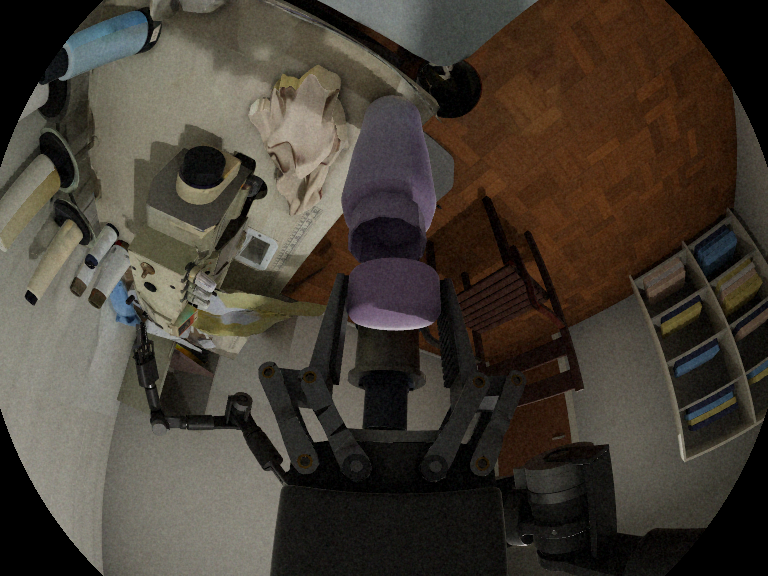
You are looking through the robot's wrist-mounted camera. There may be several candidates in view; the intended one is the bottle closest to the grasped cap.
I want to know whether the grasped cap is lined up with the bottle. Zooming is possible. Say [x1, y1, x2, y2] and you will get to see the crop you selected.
[300, 190, 480, 370]
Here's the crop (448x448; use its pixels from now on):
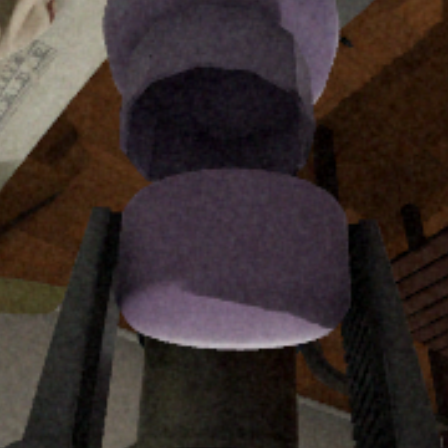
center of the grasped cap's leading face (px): [234, 220]
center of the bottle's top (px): [216, 138]
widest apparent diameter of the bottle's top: 195 px
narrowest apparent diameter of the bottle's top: 138 px
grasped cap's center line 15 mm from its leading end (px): [233, 277]
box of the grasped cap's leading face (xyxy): [122, 166, 345, 260]
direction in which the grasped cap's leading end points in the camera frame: [0.03, -0.92, 0.38]
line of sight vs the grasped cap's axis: 65 deg
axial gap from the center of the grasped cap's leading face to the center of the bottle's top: 16 mm
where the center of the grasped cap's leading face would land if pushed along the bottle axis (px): [235, 172]
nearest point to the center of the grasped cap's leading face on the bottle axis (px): [213, 186]
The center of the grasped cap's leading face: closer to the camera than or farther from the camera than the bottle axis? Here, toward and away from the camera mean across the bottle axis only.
farther
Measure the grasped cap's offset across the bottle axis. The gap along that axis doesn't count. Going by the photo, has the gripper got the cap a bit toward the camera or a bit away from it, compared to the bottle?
A bit away from the camera, 13 mm.
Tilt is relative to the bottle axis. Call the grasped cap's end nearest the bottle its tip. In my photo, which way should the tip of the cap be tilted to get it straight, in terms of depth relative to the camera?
Away from the camera
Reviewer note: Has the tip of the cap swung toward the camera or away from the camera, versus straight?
The tip has swung 14° toward the camera.
